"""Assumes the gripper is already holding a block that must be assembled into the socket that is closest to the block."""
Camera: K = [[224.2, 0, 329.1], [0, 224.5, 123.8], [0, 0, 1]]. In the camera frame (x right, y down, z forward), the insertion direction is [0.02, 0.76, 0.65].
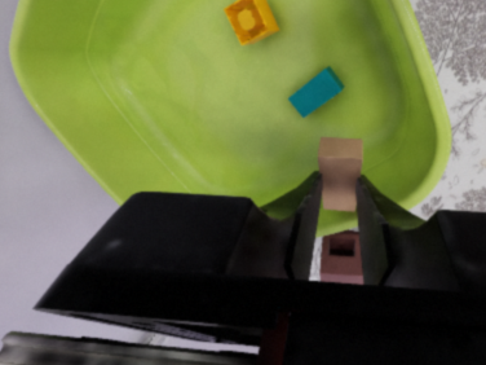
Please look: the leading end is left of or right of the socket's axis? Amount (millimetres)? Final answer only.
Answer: 3 mm left

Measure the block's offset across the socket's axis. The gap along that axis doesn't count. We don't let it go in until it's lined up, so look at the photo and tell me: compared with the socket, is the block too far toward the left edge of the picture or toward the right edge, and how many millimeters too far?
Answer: Toward the left edge, 3 mm

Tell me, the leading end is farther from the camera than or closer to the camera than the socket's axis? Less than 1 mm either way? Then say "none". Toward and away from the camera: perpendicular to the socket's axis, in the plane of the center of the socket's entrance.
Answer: Farther

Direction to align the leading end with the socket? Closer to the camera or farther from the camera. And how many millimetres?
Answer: 5 mm closer

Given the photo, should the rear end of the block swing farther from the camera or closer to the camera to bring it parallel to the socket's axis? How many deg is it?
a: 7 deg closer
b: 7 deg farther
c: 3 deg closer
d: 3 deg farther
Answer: b

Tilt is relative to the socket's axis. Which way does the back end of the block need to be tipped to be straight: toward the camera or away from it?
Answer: The back end needs to be tipped away from the camera.

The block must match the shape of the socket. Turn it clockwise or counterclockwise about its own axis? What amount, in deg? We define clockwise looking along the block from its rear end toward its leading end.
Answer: 2 deg counterclockwise

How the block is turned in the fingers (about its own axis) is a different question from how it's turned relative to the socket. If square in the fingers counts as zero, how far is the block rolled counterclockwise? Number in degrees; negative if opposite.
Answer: -2

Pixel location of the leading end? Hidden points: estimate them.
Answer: (339,202)

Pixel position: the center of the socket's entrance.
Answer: (341,247)

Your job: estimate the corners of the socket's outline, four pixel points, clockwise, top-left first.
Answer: (328,237), (355,239), (355,256), (327,255)

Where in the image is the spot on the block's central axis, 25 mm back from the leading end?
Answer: (339,187)

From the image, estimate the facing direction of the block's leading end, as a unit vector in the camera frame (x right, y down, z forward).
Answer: [0.03, 0.67, 0.74]

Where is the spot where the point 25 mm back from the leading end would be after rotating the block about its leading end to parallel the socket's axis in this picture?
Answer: (340,183)

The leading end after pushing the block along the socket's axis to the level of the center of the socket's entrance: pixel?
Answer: (338,241)
